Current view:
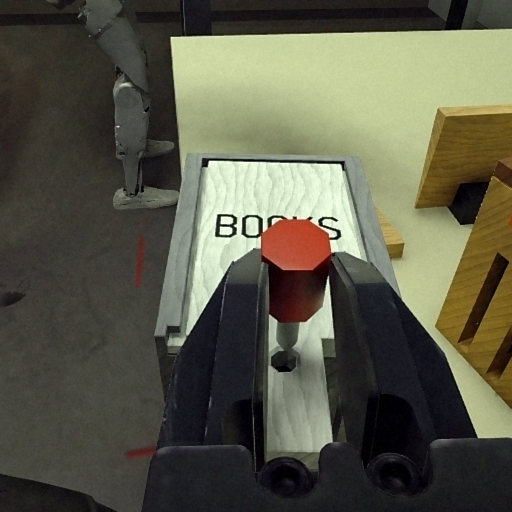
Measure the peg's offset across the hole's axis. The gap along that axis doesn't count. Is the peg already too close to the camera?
No
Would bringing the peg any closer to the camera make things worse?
No
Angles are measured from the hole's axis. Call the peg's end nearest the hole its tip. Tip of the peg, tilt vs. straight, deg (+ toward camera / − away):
-8°
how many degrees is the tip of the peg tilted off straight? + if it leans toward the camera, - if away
-8°
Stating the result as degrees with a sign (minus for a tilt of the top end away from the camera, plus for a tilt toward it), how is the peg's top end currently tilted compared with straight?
+8°
